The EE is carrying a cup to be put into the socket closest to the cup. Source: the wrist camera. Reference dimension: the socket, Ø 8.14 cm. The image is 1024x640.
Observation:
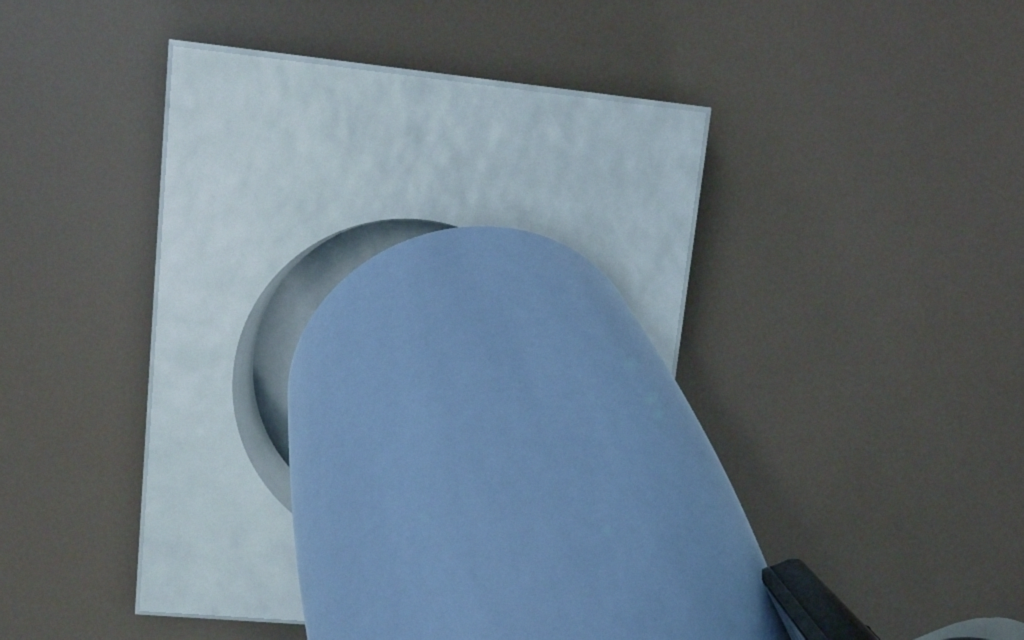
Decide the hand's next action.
Swing the cup's tail end 7° left and 20° up in the image, pivoting on its leading end. Move the cup 14.5 mm left and 3.1 mm down in the image. Then push it straight in.

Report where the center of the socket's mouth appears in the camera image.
(407, 390)

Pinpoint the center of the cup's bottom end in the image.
(470, 390)

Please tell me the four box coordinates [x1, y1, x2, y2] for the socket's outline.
[233, 219, 575, 553]

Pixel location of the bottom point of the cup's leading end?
(461, 528)

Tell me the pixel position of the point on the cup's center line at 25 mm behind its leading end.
(492, 458)

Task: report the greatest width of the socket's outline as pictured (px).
344

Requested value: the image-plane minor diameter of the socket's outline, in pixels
333

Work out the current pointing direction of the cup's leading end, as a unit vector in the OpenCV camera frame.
[-0.21, -0.45, 0.87]

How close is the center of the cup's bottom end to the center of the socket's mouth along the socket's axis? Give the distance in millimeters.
Hard to tell when looking along the axis: roughly 0 to 20 mm. A look from the side would settle it.

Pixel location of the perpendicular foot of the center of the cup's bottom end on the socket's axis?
(404, 406)

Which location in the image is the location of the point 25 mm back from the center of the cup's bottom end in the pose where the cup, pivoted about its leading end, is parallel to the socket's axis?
(475, 418)

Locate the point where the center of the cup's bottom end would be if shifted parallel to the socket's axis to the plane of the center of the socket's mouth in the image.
(468, 376)
